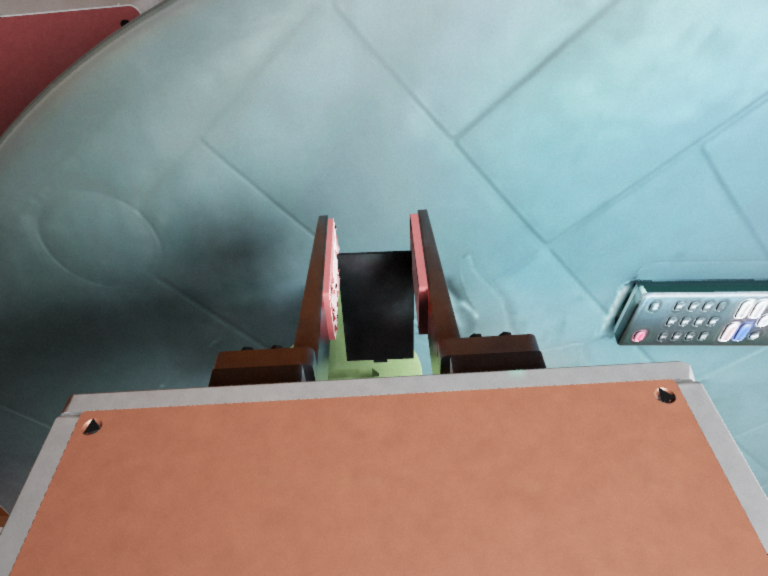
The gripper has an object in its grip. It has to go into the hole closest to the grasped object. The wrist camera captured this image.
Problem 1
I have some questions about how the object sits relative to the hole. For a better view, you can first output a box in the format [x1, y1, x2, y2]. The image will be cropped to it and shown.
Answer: [220, 170, 530, 480]
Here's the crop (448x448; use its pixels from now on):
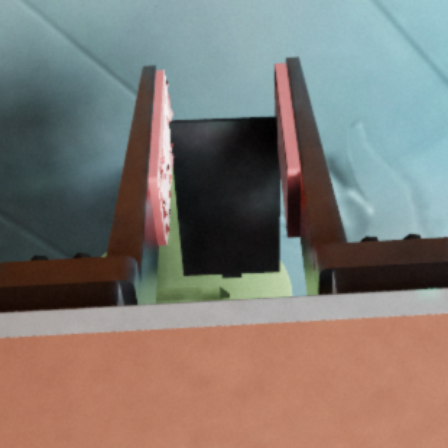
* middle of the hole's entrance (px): (185, 293)
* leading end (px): (232, 276)
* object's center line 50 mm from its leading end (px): (225, 140)
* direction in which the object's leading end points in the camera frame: [0.03, 0.79, 0.61]
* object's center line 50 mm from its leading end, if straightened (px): (226, 145)
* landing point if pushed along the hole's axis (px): (234, 338)
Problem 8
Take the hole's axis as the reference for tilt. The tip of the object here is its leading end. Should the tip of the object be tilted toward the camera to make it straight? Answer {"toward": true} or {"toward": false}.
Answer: {"toward": false}
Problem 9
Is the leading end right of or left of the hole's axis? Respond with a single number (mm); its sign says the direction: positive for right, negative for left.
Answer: 15
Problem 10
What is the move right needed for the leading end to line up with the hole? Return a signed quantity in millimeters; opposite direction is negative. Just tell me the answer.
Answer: -15
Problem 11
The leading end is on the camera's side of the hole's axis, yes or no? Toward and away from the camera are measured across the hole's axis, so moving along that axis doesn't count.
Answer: yes
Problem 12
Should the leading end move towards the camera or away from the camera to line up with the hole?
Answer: away
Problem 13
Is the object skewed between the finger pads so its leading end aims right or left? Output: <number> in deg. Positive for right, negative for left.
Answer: -1
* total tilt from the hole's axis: 3°
